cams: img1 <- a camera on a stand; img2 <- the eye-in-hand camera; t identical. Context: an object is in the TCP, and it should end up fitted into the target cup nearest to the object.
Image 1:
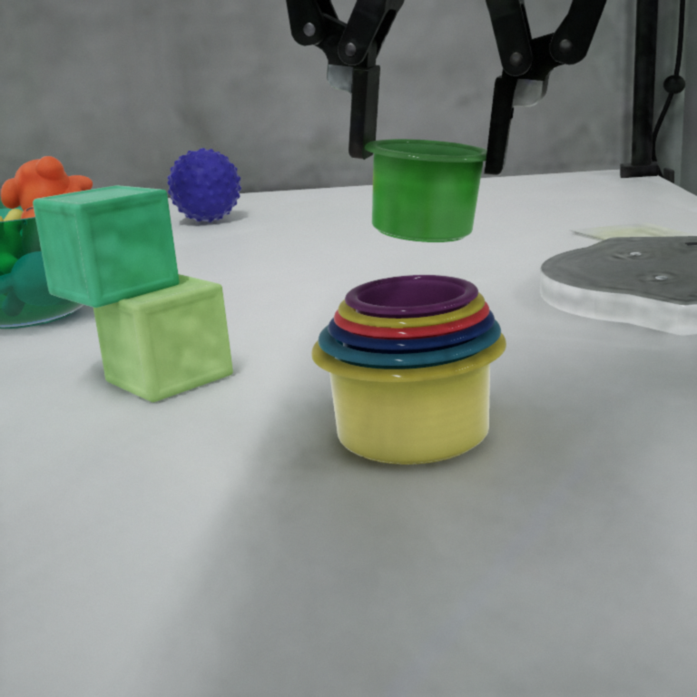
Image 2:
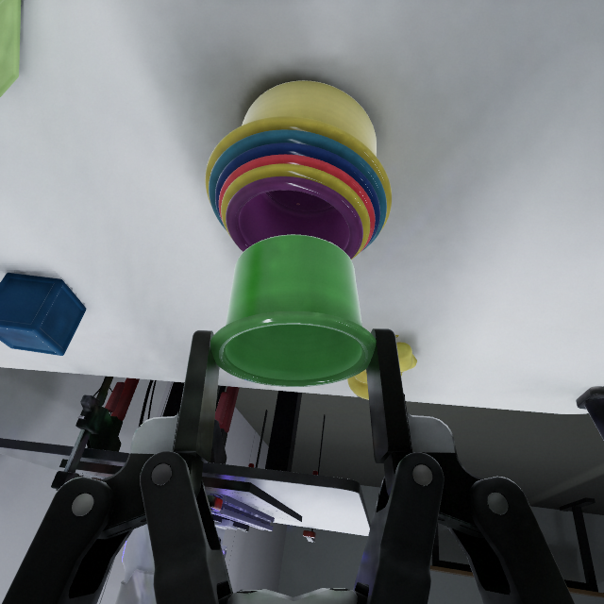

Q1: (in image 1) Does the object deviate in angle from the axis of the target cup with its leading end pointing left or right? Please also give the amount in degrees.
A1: 8° left
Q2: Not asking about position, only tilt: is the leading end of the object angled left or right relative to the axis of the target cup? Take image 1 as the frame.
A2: Left
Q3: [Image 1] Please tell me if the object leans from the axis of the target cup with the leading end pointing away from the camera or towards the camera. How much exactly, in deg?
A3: 2° away
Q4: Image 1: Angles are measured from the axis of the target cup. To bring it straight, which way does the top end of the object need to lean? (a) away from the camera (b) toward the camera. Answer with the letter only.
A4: a
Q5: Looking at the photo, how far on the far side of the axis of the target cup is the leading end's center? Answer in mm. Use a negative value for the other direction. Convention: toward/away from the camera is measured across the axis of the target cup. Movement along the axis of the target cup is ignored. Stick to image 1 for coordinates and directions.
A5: 7.6
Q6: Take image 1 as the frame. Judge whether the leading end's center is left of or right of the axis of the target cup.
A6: Right
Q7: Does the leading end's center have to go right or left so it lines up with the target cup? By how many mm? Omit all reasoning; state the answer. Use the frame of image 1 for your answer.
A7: 6.0 mm left
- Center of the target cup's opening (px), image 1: [410, 290]
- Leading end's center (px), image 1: [421, 231]
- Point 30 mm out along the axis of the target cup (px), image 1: [407, 223]
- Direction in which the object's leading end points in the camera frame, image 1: [-0.06, 0.93, 0.36]
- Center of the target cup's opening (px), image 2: [293, 235]
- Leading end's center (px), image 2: [294, 269]
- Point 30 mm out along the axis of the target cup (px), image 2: [281, 292]
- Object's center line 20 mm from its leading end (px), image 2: [294, 315]
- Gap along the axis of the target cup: 24.5 mm
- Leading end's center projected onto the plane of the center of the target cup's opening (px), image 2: [303, 222]
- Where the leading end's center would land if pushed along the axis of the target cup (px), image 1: [424, 285]
